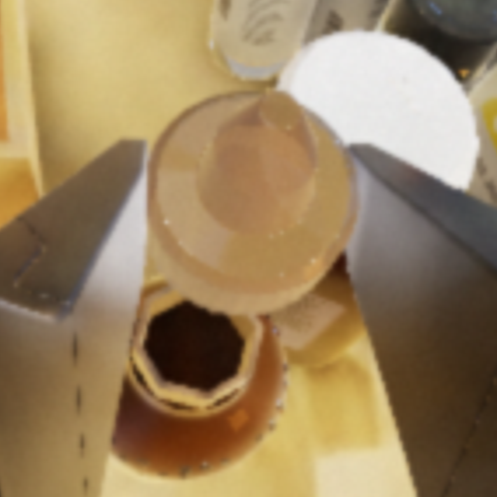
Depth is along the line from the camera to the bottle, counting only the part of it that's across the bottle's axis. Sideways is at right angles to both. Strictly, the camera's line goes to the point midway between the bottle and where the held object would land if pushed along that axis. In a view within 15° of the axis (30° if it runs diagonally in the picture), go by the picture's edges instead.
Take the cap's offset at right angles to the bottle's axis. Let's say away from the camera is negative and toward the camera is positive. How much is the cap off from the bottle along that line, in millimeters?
-11.8 mm
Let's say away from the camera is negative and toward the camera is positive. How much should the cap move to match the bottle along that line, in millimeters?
+11.8 mm
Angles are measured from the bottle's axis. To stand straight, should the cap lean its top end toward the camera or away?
away
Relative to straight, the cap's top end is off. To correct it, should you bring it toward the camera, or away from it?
away
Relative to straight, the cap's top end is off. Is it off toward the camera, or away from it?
toward
